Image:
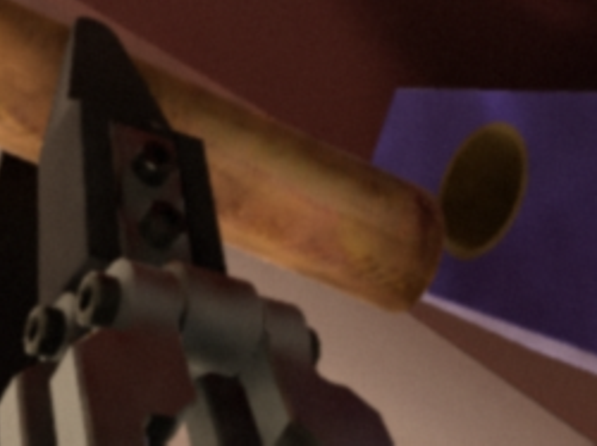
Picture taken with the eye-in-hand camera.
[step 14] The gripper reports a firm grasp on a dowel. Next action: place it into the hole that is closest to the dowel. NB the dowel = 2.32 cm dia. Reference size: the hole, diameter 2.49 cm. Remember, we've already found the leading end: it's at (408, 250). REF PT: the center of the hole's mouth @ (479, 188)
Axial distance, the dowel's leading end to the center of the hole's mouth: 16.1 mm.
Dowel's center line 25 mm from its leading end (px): (294, 200)
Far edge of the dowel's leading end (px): (379, 234)
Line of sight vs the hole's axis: 57 degrees
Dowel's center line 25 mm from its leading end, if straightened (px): (294, 198)
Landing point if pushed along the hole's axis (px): (479, 282)

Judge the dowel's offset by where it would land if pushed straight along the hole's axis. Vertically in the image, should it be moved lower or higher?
Higher

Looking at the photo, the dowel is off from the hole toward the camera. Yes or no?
Yes

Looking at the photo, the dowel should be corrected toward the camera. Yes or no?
No
